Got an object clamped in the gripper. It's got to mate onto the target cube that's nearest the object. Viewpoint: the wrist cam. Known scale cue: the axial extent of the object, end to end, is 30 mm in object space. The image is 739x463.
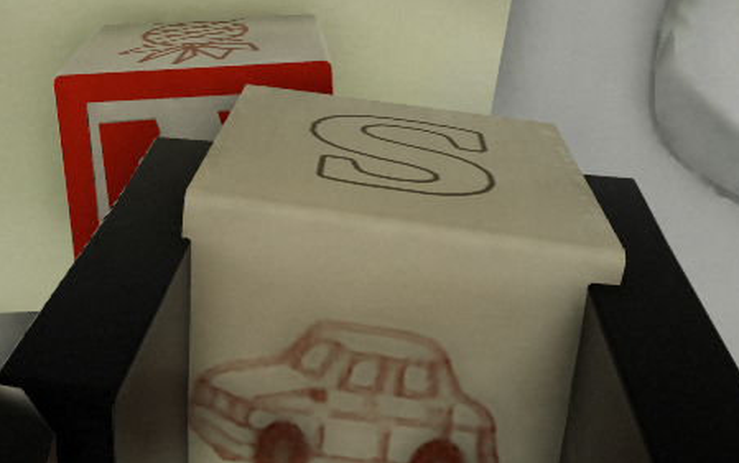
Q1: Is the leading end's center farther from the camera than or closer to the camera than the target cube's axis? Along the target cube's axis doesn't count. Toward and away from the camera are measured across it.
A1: farther

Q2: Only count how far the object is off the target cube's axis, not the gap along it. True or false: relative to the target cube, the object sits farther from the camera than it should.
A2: True

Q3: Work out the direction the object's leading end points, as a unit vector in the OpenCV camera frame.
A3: [0.13, -0.33, 0.94]

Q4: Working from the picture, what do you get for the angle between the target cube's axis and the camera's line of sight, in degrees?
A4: 23 degrees

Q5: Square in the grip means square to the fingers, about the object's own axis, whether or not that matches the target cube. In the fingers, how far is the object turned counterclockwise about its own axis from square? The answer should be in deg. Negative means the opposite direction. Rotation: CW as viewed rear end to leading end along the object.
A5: -3

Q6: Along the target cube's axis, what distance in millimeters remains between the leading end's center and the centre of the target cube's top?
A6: 4.9 mm

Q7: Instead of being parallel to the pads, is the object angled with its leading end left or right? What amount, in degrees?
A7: 0 degrees

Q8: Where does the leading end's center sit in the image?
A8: (377, 233)

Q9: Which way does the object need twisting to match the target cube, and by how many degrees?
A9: Counterclockwise, 9°

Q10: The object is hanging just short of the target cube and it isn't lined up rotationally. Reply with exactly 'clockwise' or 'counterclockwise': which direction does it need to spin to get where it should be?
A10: counterclockwise

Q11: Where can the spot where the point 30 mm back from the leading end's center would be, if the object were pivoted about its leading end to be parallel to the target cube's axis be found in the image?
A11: (424, 404)

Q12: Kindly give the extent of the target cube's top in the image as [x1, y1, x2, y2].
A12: [47, 59, 341, 327]

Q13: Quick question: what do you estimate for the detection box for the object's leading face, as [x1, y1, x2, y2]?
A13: [224, 80, 552, 375]

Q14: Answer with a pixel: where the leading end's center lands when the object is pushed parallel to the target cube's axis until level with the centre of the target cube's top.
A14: (372, 214)

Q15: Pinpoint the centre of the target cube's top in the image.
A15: (201, 200)

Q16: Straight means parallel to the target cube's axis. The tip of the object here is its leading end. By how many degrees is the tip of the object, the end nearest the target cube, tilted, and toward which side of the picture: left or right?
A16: 7° to the right

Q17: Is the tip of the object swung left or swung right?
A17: It's swung right.

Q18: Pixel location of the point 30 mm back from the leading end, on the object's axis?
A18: (371, 405)
